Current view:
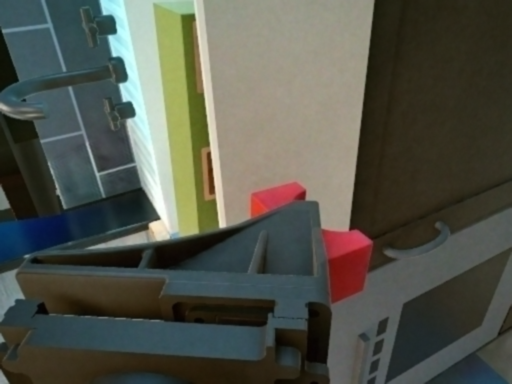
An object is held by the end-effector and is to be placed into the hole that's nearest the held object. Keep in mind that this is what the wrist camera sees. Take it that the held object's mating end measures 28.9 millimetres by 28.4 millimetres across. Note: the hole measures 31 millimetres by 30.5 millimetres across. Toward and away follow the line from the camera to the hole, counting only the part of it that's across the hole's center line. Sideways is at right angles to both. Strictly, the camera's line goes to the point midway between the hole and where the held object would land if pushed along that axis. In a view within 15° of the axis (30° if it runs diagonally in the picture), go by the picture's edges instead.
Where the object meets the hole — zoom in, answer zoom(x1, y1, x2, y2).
zoom(170, 120, 410, 360)
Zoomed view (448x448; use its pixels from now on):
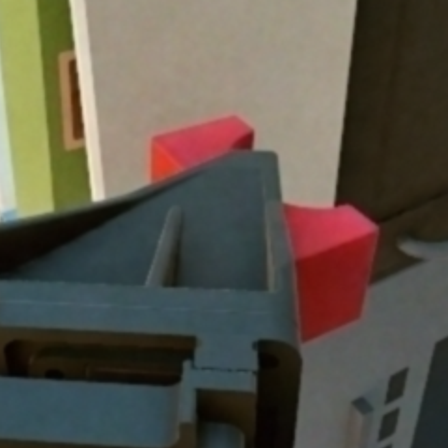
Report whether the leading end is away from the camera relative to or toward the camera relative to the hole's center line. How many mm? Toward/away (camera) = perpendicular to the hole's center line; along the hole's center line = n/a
toward, 0.5 mm
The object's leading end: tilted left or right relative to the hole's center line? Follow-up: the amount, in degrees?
left, 0.4°
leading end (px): [191, 166]
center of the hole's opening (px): [112, 92]
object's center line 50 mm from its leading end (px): [295, 268]
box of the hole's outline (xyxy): [68, 42, 151, 140]
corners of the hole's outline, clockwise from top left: [68, 60], [151, 42], [151, 120], [73, 140]
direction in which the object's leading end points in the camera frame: [-0.47, -0.46, 0.75]
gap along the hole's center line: 53.9 mm
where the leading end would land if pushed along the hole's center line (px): [113, 88]
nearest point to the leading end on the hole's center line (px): [189, 170]
